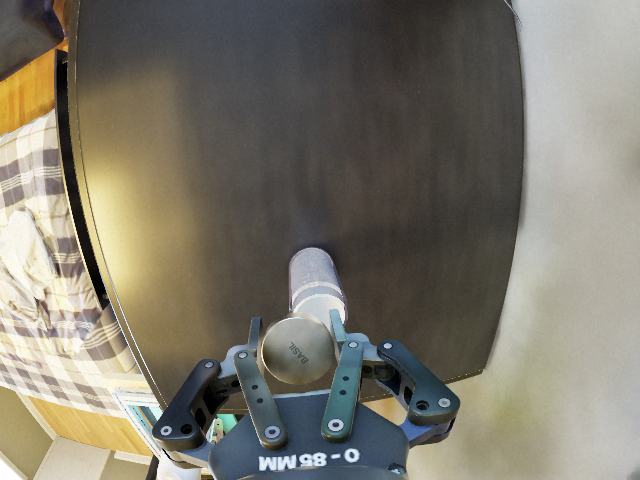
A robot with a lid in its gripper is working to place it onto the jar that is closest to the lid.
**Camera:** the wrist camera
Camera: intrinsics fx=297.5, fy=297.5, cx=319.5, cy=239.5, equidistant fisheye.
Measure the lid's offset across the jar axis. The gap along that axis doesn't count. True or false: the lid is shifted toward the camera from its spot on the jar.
False
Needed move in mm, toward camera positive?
3 mm
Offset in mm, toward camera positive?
-3 mm
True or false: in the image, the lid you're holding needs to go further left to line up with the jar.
False
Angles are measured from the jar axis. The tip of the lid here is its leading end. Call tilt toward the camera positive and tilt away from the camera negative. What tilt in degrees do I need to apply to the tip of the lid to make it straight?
+20.0°
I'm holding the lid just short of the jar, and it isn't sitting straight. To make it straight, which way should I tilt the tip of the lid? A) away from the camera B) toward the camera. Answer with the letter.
B
